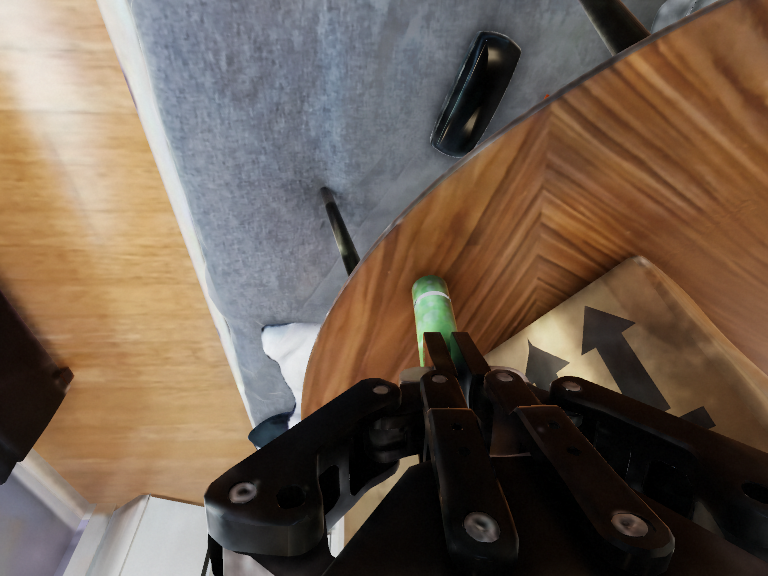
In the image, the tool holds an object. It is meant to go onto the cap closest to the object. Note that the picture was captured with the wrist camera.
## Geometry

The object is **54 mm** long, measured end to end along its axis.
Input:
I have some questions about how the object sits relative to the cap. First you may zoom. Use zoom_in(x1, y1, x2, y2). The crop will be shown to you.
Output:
zoom_in(380, 250, 480, 350)
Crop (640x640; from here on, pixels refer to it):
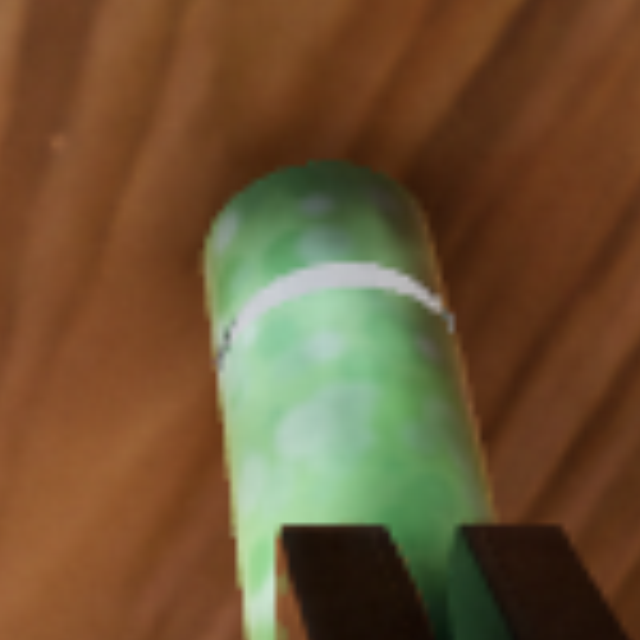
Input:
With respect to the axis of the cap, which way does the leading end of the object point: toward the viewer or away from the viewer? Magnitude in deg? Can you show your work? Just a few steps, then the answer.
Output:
If it were straight, the object would be seen about 41° from end-on
It's seen about 45° from end-on
Its tail end leans 45 - 41 = 4° away from the viewer, so its leading end points toward the viewer
Answer: 4 deg toward
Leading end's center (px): [333, 331]
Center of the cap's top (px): [329, 318]
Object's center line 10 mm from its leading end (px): [349, 426]
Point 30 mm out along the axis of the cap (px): [383, 602]
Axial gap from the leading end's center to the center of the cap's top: 3.3 mm
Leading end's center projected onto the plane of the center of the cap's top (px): [327, 303]
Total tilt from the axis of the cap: 4 deg
